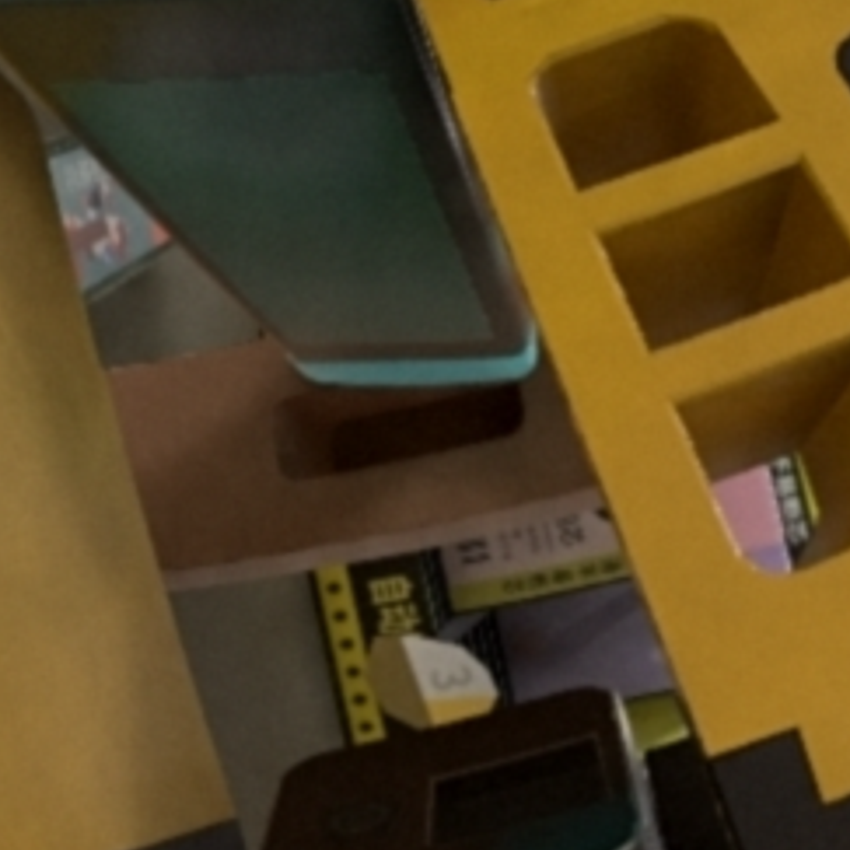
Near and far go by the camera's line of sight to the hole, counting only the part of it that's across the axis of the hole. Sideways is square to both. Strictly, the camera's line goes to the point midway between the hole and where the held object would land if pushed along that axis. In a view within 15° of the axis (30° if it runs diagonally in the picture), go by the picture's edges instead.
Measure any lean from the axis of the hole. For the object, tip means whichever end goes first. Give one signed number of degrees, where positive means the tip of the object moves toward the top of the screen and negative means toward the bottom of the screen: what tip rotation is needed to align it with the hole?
6.0
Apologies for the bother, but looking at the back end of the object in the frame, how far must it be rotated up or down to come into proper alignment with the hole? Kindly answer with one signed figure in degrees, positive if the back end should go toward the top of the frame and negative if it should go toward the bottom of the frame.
-6.0°
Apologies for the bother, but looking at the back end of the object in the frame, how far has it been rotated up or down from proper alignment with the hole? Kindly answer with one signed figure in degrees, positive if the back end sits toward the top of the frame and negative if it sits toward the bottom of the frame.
+6.0°
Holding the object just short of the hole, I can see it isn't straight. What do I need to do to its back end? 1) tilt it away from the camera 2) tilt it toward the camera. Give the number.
1
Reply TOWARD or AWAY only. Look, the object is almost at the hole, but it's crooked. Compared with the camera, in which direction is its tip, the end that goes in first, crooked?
AWAY
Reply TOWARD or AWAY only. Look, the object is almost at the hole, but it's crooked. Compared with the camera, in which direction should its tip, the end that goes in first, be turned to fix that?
TOWARD
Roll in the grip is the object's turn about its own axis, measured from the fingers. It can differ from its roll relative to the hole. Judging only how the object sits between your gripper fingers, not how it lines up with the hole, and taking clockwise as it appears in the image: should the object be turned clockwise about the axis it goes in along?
No
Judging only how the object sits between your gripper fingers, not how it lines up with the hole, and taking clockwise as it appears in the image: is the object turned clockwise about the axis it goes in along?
Yes
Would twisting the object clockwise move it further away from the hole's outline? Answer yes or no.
Yes
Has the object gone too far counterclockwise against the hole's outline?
No
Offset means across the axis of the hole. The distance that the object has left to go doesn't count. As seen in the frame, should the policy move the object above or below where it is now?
Below
